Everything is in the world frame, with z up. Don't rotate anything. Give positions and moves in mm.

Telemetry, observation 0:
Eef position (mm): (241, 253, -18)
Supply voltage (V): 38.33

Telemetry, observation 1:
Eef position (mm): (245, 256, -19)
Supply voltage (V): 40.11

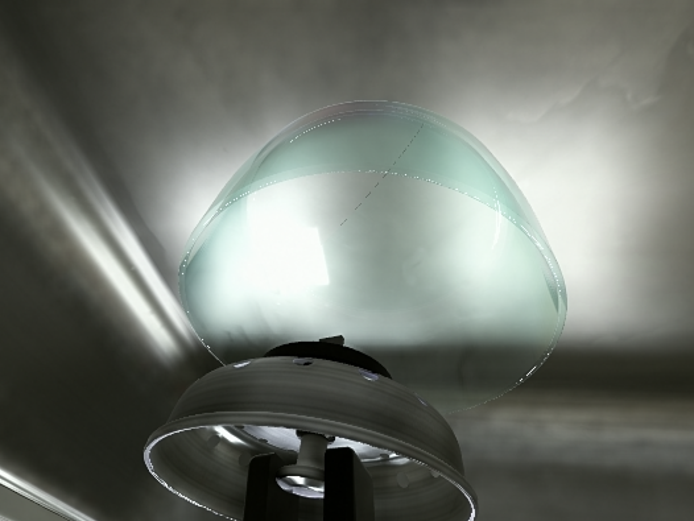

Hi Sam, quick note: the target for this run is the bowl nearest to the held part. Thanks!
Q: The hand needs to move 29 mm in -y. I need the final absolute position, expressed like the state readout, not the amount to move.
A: (245, 227, -19)
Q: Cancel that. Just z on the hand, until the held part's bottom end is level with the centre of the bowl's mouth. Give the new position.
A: (245, 256, -48)
